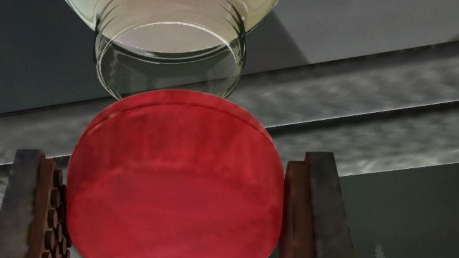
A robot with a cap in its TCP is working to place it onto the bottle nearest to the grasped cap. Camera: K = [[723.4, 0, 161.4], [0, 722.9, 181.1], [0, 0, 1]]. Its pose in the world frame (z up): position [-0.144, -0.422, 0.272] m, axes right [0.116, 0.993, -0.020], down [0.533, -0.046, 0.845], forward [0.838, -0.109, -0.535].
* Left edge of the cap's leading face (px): [77, 156]
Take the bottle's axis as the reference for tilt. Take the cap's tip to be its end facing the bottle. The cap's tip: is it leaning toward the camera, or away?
away
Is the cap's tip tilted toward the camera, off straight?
No.
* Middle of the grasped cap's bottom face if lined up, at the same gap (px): [167, 159]
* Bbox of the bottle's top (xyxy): [96, 19, 241, 115]
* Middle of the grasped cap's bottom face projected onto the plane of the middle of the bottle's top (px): [177, 72]
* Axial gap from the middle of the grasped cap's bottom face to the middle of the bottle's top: 21.5 mm
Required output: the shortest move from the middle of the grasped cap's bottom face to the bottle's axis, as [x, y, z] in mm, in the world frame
[-0.4, -1.6, 0.0]
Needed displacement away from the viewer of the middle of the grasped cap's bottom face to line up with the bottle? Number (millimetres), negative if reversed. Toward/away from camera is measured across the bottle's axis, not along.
-0.2
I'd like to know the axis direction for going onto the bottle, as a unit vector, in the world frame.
[0.00, 0.00, -1.00]
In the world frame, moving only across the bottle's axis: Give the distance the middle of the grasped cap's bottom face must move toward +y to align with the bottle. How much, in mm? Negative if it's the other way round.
-1.6
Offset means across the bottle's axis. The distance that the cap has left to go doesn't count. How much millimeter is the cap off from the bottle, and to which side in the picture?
1.6 mm to the right
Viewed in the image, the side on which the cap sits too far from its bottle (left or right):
Right
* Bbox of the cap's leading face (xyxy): [77, 84, 276, 221]
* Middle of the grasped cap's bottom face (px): [176, 159]
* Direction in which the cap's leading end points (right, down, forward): [0.04, -0.75, 0.66]
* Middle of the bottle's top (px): [169, 71]
